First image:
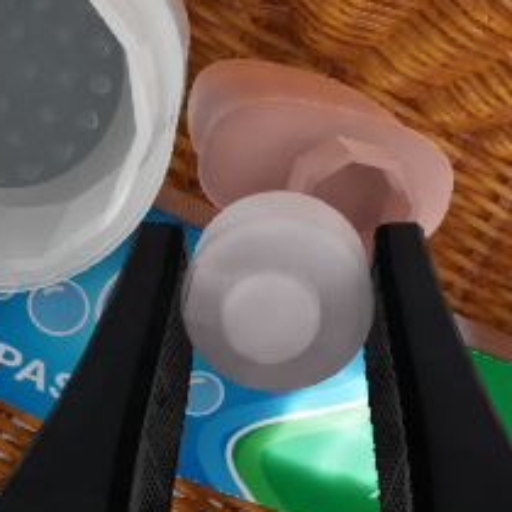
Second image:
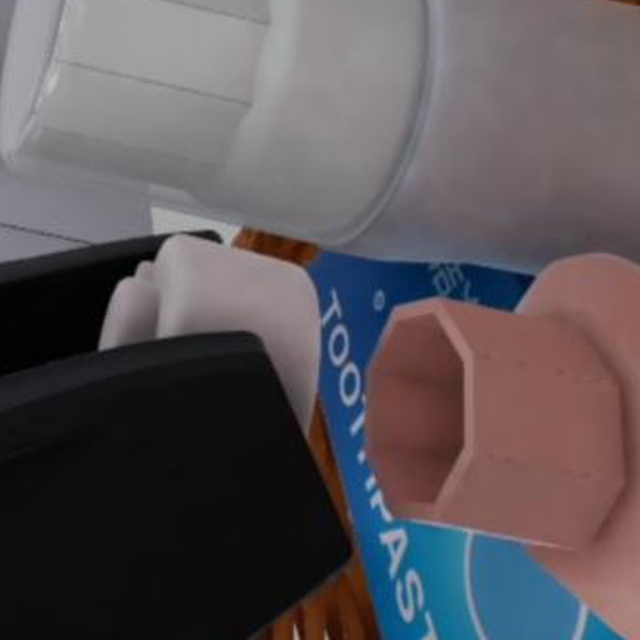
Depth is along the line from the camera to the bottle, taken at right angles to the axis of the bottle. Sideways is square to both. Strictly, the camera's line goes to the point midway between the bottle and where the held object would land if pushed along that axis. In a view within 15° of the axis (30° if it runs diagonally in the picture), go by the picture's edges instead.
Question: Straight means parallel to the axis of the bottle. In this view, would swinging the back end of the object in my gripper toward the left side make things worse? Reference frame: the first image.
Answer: Yes
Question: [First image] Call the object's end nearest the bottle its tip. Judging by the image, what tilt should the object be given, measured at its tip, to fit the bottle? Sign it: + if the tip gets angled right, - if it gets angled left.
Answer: -7°
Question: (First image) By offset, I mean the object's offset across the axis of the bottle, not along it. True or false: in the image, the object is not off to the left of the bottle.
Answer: False
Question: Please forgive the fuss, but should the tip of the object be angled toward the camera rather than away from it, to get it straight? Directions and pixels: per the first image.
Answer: Yes
